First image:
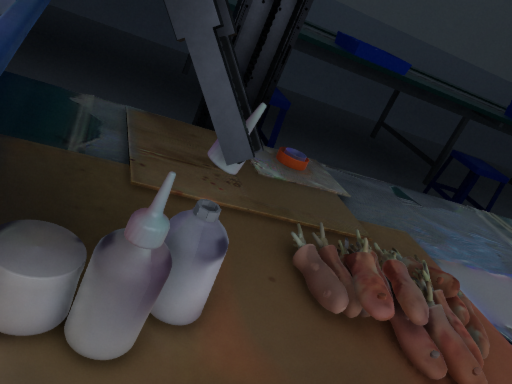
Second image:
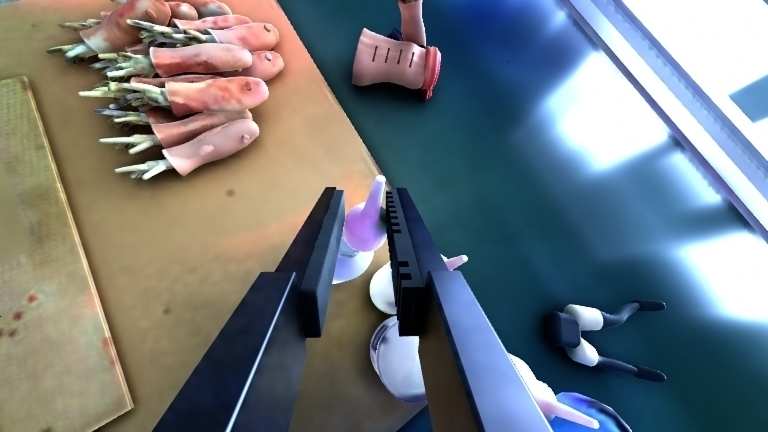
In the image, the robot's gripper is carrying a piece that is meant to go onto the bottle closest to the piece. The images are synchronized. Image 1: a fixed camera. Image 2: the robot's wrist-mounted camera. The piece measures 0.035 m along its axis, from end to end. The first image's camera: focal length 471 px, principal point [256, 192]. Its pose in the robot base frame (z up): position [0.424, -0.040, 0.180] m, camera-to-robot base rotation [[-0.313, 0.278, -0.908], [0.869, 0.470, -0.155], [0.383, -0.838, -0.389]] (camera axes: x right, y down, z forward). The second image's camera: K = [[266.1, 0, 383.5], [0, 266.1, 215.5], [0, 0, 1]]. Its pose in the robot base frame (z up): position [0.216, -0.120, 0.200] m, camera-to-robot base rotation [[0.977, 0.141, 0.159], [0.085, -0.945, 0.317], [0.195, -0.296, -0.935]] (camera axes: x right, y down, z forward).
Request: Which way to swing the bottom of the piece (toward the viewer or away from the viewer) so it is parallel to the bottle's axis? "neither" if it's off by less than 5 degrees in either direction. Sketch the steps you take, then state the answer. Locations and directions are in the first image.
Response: If it were straight, the piece would be seen about 69° from end-on
It's seen about 67° from end-on
Its tail end leans 69 - 67 = 2° toward the viewer, so its bottom points away from the viewer
Answer: neither
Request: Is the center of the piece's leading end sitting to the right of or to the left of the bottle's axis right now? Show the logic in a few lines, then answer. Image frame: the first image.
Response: Bottom at [221, 163], bottle at [209, 205]
Gap along the axis ≈ 24.5 mm
Pushed straight on, it lands at [203, 207]
Its miss has a component of 4.7 px to the left
Scale that way ≈ 2.05 px/mm
Offset = 4.7 / 2.05 = 2.3 mm
Answer: left
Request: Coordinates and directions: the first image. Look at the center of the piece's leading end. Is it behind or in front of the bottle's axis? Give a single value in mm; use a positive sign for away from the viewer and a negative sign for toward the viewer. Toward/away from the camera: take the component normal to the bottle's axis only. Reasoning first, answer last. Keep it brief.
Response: The first image: bottom at [221, 163], bottle at [209, 205]
The second image: bottom at [364, 233], bottle at [348, 241]
Let g be the gap along the axis, d the offset away from the first image's camera, and s the offset to the right in the first image
s ≈ -2.3 mm
In the first image it looks 20.0 mm out along the axis: 0.89 g + 0.45 d = 20.0
In the second image it looks 4.8 mm across the axis (right is positive): -0.9 d - 0.44 s = 4.8
Solving: g = 24.6 mm, d = -4.2 mm
Answer: -4.2
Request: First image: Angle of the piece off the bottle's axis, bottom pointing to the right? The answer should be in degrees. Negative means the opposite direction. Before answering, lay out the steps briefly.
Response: Bottom at [221, 163]
30 mm back along its center line: [258, 112]
If it were straight, that would be at [245, 105]
The difference has a component of 14.9 px to the right
At about 2.28 px/mm, that's 14.9 / 2.28 = 6.5 mm
Its tail end leans asin(6.5 / 30) = 13° that way, so its bottom points to the left
Answer: -13
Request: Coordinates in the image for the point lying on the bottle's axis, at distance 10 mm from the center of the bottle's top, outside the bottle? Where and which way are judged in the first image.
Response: [216, 188]
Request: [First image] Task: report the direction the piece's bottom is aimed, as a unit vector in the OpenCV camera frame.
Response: [-0.57, 0.72, 0.39]
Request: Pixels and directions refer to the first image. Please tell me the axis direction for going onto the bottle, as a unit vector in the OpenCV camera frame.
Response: [-0.38, 0.84, 0.39]
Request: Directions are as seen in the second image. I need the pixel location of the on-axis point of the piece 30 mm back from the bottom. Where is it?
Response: [376, 187]
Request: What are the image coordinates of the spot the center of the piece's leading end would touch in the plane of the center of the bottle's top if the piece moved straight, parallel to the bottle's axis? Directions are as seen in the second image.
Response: [357, 245]
